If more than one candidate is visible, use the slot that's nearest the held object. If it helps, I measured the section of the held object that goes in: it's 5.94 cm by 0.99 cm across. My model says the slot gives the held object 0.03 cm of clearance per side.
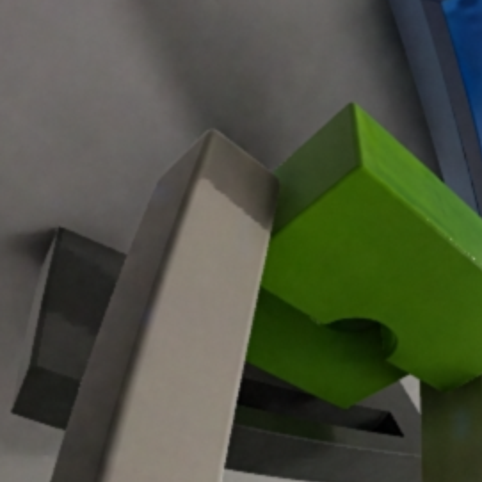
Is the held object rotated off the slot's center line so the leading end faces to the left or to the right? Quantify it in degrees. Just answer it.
17 deg left
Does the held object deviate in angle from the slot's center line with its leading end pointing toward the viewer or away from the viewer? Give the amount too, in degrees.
11 deg away
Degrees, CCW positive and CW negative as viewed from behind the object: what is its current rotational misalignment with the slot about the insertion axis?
-6°
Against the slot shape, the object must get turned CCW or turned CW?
CCW
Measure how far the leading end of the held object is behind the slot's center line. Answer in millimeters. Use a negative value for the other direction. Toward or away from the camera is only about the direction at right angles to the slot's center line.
-7.3
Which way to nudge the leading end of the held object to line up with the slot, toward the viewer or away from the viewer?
Away
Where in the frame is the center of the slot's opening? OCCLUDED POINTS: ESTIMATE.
(314, 408)
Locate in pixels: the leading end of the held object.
(258, 350)
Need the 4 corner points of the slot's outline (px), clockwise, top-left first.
(206, 366), (390, 411), (404, 437), (213, 398)
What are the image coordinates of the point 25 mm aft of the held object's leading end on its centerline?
(331, 301)
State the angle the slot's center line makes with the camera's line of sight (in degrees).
58
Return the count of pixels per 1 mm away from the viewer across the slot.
2.0
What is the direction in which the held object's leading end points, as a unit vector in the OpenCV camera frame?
[-0.70, 0.60, 0.38]
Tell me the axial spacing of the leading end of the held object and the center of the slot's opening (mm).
8.3
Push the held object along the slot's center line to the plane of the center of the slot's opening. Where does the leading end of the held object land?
(241, 373)
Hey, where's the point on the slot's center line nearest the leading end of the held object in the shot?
(331, 386)
